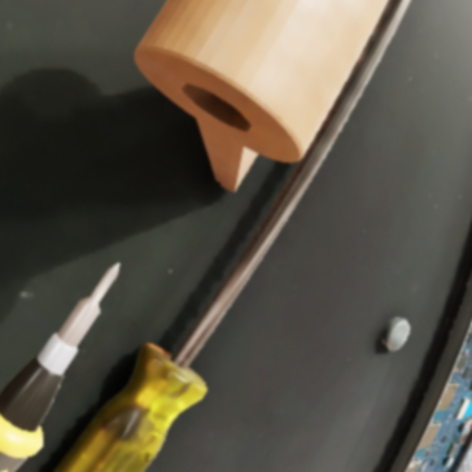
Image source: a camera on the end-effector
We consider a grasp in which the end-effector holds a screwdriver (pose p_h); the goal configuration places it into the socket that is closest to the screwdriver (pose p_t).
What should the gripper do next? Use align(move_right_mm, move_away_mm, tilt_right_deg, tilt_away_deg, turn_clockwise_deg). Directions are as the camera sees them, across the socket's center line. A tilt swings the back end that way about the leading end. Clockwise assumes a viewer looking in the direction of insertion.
align(0.0, -1.8, 1, -2, 0)
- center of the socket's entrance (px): (216, 107)
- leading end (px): (119, 263)
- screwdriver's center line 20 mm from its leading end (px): (55, 357)
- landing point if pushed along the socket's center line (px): (215, 110)
